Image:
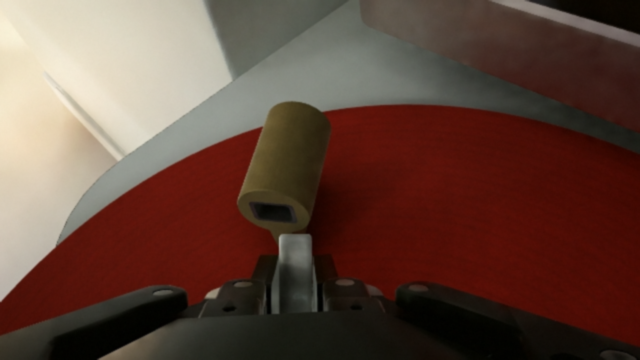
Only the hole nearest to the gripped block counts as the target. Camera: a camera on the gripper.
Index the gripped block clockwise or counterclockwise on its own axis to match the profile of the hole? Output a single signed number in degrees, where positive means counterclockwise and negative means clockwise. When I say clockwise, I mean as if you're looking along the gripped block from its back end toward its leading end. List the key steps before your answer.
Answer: Across its leading end, its midline runs from x=279, y=237 to x=311, y=237
Matched to the hole, that would run from x=279, y=238 to x=311, y=235
So it's rolled about 11° clockwise
=> 11

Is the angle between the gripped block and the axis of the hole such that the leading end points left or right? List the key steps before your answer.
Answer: Leading end at x=295, y=237
20 mm back along its center line: x=295, y=289
If it were straight, that would be at x=282, y=286
The difference has a component of 13.2 px right
At about 2.84 px/mm, that's 13.2 / 2.84 = 4.6 mm
Its back end leans asin(4.6 / 20) = 13° that way, so its leading end points left
=> left

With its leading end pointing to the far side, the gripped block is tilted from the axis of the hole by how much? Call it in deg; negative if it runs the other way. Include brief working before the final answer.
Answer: If it were straight, the gripped block would be seen about 62° from end-on
It's seen about 67° from end-on
Its back end leans 67 - 62 = 5° to the far side, so its leading end points to the near side
=> -5

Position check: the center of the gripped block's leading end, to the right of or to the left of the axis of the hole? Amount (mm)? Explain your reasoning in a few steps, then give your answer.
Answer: Leading end at x=295, y=237, hole at x=273, y=212
Gap along the axis ≈ 3.3 mm
Pushed straight in, it lands at x=297, y=229
Its miss has a component of 27.3 px right
Scale that way ≈ 2.7 px/mm
Offset = 27.3 / 2.7 = 10.1 mm
=> right, 10.1 mm

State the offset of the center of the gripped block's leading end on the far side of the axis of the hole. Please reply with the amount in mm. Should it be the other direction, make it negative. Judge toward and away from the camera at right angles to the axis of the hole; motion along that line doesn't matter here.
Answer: 7.5

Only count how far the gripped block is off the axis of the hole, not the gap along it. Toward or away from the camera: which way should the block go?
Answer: Toward the camera

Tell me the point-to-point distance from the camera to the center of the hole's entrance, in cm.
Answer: 17.9 cm

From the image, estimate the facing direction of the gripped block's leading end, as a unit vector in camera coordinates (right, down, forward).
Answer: [-0.03, -0.87, 0.49]
